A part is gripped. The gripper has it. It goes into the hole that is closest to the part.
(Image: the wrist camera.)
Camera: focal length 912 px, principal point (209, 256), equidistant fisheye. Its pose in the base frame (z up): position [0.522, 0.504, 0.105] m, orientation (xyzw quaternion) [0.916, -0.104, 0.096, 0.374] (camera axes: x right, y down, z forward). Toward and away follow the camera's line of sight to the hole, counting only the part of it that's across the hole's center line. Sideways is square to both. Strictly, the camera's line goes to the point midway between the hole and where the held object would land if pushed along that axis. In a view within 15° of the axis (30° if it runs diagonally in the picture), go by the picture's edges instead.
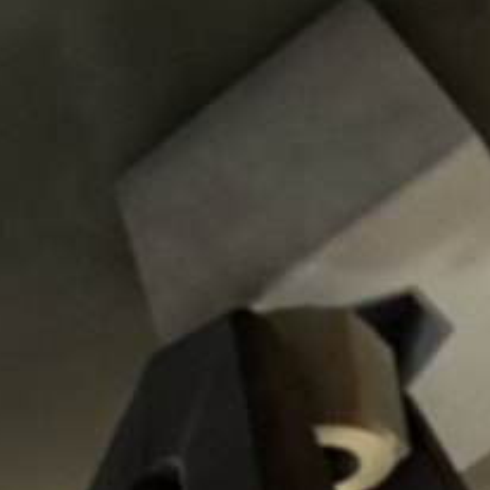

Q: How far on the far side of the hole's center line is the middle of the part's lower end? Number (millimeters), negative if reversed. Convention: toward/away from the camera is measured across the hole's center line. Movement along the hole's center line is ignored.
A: -15.7

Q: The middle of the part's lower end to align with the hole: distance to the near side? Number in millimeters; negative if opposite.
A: -15.7

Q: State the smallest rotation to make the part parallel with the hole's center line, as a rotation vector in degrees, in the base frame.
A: [-5, 13, 0]

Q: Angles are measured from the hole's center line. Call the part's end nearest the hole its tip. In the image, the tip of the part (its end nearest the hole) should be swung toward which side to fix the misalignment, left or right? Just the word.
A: left

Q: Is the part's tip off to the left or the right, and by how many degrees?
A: The right, 14°

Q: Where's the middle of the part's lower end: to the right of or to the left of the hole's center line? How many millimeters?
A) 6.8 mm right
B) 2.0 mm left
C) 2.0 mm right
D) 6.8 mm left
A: D

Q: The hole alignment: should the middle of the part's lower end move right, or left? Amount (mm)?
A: right, 6.8 mm

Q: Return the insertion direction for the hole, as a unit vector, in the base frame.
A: [0.00, 0.00, -1.00]

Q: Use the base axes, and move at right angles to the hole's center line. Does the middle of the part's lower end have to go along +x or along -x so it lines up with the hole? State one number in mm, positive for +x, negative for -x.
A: 10.4
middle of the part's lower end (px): (295, 354)
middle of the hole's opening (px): (364, 357)
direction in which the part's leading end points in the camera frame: [-0.04, -0.76, 0.64]
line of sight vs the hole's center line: 55°
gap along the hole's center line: 7.0 mm
